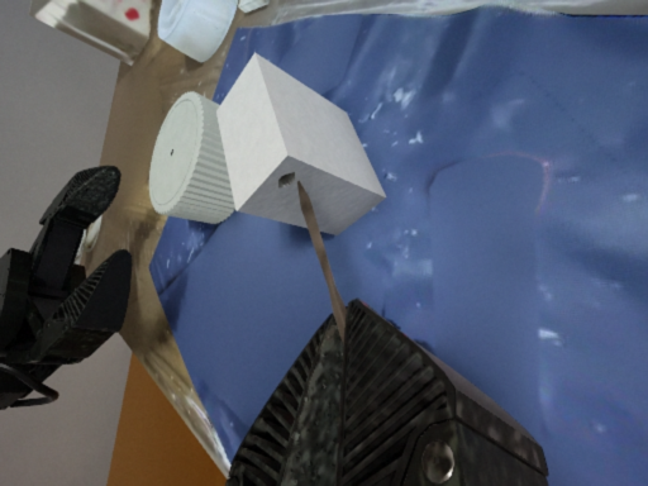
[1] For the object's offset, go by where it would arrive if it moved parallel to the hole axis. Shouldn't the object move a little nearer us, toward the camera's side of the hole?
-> Yes
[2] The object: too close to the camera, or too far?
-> Too far
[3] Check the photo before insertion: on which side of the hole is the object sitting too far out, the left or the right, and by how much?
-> The right, 3.9 mm
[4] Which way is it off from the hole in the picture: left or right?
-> Right
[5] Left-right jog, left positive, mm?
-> 3.9 mm
